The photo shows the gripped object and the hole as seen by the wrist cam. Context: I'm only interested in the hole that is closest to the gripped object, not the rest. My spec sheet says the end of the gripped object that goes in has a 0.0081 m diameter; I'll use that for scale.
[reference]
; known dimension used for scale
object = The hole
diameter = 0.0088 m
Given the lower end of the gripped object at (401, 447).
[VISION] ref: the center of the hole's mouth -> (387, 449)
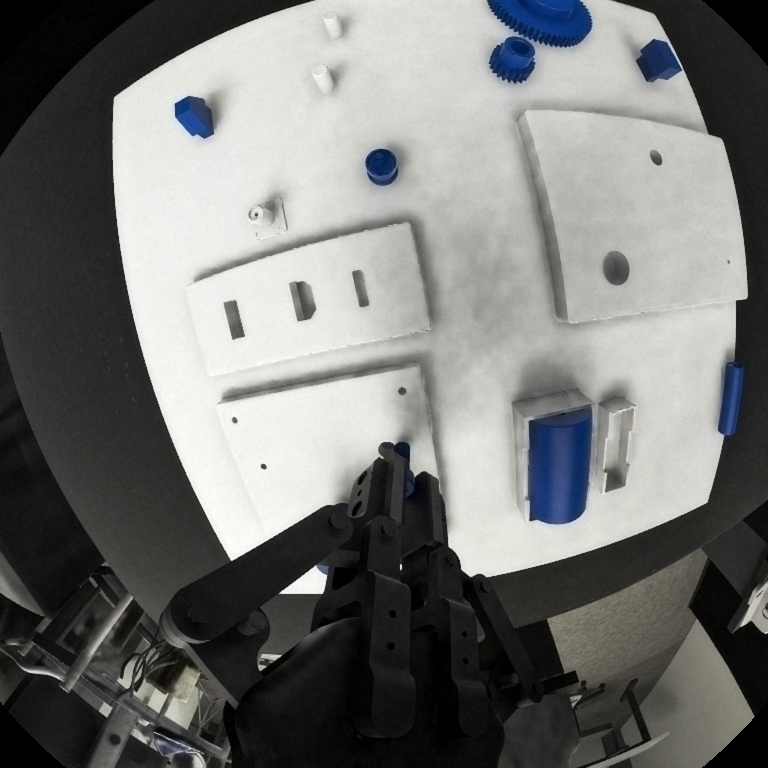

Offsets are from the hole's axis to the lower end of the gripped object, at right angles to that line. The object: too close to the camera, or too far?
Too close
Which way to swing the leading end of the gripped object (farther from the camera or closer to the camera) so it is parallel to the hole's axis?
farther
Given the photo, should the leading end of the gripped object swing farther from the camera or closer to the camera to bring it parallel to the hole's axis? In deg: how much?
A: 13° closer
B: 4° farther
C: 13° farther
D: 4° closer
C
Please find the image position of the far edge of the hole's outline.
(386, 457)
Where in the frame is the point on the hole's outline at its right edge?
(396, 450)
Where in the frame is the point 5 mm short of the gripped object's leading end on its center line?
(401, 454)
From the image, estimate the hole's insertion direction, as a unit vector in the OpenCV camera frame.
[0.06, -0.29, 0.96]
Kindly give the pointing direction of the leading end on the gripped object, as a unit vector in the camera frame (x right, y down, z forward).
[0.08, -0.50, 0.86]
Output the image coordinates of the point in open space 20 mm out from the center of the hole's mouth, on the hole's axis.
(384, 470)
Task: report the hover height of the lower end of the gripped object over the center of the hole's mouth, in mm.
2.5 mm
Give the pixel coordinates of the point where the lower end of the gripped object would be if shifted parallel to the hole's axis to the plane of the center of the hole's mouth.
(402, 445)
